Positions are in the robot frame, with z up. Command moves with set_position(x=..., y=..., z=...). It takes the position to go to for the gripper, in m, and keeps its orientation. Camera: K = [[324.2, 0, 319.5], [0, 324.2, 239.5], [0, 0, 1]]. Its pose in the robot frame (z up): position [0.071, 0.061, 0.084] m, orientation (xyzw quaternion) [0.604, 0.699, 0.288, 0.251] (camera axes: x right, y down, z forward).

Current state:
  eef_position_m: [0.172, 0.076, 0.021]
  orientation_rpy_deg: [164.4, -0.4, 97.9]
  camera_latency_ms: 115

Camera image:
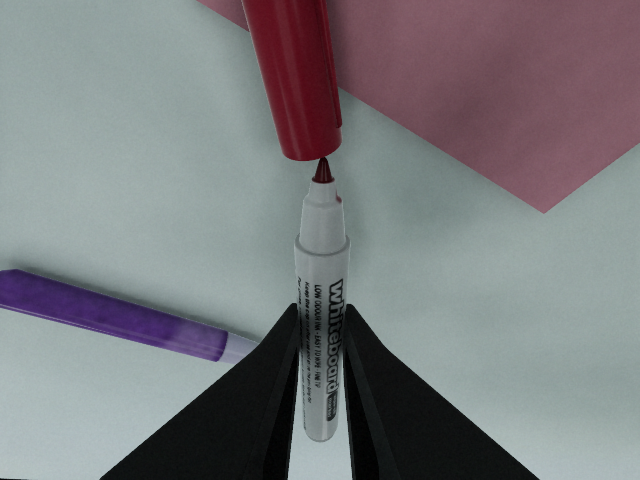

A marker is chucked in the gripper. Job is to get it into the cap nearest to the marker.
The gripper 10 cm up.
set_position(x=0.172, y=0.076, z=0.121)
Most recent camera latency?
115 ms
